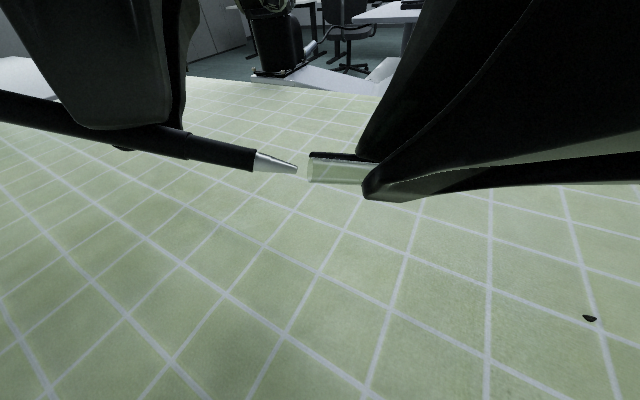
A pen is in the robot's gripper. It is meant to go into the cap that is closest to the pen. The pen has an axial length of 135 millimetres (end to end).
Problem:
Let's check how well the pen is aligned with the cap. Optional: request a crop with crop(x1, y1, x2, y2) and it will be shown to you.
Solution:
crop(180, 110, 320, 250)
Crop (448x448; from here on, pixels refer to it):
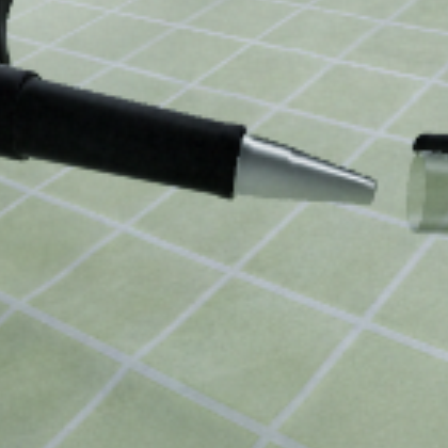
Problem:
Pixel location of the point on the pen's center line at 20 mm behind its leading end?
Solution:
[197, 153]
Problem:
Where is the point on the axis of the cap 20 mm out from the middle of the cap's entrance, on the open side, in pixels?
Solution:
[240, 180]
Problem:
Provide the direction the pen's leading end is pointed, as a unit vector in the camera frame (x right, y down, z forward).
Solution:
[0.95, 0.18, 0.24]
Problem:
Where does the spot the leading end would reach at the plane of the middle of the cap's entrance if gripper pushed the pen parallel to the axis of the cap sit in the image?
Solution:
[415, 195]
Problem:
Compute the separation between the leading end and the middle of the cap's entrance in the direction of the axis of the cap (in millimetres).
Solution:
4.9
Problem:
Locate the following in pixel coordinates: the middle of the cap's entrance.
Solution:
[415, 192]
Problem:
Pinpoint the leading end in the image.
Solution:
[374, 192]
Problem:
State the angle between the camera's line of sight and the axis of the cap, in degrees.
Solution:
76.9
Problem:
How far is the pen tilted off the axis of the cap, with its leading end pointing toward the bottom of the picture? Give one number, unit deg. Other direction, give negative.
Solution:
+8.2
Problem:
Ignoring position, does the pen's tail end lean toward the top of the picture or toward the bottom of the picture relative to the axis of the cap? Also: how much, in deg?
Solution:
8.2° up
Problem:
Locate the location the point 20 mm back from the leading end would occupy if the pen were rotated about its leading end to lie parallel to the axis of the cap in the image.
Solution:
[193, 179]
